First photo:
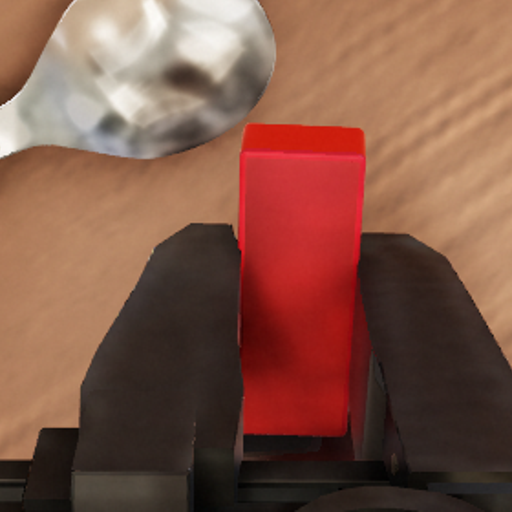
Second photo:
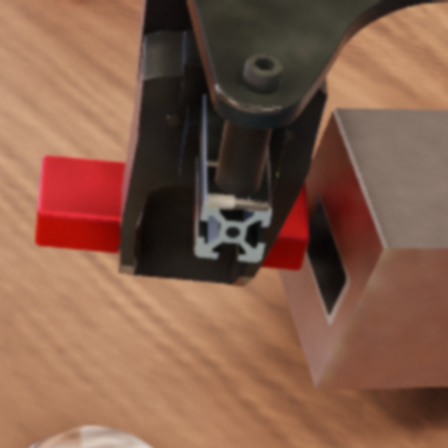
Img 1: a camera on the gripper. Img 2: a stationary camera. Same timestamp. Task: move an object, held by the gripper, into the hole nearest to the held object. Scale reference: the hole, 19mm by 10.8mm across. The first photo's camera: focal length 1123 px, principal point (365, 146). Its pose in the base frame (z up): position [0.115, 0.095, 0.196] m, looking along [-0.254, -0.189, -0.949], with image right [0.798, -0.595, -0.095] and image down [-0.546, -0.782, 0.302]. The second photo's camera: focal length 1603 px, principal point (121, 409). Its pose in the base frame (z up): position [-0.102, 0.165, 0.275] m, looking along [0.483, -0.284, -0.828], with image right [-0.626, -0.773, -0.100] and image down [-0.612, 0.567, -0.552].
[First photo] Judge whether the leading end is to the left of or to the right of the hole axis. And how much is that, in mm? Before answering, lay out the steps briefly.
Leading end at (291, 418), hole at (254, 424)
Gap along the axis ≈ 2.6 mm
Pushed straight in, it lands at (295, 429)
Its miss has a component of 37.7 px right
Scale that way ≈ 6.53 px/mm
Offset = 37.7 / 6.53 = 5.8 mm
Answer: right, 5.8 mm
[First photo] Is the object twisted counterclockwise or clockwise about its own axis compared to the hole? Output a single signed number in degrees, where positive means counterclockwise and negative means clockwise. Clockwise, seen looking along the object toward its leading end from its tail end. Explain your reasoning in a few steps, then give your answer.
Across its leading end, its midline runs from (236, 416) to (346, 419)
Matched to the hole, that would run from (237, 413) to (346, 422)
So it's rolled about 4° counterclockwise
Answer: 4
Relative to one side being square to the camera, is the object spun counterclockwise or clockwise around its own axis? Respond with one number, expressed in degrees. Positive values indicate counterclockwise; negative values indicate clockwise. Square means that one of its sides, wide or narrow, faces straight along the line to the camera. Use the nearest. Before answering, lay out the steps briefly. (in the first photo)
Across its leading end, its midline runs from (236, 416) to (346, 419)
Square to the camera, that would run from (236, 416) to (346, 419)
So it's rolled about 0°
Answer: 0
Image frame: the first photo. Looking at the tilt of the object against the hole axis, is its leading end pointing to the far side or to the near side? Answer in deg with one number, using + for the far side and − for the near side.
-1
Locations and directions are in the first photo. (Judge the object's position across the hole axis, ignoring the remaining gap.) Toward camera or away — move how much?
3.8 mm away from the camera.
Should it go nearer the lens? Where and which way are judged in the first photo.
No
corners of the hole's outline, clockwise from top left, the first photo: (201, 403), (316, 393), (311, 447), (189, 457)
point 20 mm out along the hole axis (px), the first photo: (223, 332)
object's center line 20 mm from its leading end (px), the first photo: (296, 313)
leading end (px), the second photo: (304, 225)
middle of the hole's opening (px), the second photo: (324, 258)
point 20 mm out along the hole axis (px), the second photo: (220, 259)
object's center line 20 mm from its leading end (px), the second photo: (195, 214)
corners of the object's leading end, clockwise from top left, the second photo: (306, 177), (310, 239), (301, 273), (298, 211)
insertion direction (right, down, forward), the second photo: [0.96, -0.03, 0.27]
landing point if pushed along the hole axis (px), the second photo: (317, 224)
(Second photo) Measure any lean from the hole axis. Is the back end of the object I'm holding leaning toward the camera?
No.
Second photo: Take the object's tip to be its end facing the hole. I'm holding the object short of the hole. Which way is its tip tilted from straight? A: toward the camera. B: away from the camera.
A
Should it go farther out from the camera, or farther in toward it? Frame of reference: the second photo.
Farther in toward the camera, 3.3 mm.
